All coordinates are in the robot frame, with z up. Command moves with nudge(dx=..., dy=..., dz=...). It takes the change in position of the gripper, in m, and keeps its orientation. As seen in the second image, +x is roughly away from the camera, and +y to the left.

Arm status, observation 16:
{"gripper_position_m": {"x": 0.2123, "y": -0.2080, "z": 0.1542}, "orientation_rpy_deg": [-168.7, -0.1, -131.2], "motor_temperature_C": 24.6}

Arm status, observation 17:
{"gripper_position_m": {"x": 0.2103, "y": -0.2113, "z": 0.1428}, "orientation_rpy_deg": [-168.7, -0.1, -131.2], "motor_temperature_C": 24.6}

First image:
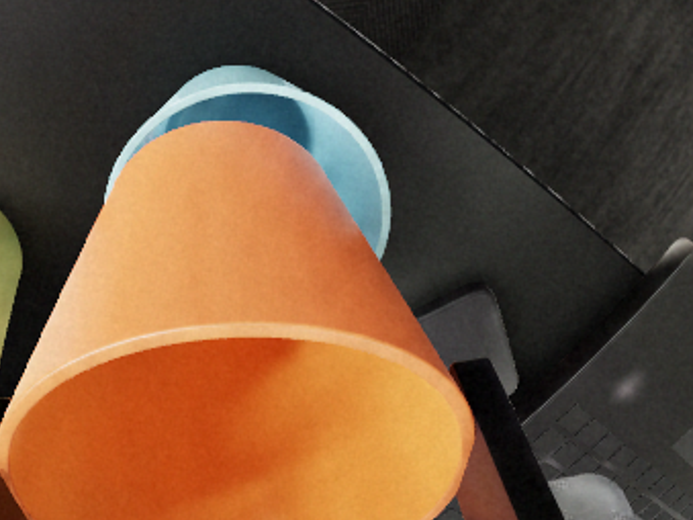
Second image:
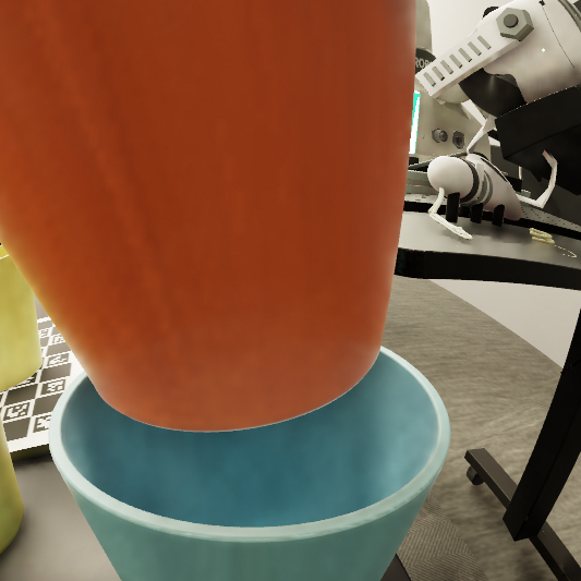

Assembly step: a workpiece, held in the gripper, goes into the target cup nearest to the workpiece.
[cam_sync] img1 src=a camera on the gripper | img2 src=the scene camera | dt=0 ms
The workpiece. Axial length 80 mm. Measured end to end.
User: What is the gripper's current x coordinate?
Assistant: 0.2103

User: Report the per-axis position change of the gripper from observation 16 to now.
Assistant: {"x": -0.0020, "y": -0.0033, "z": -0.0114}
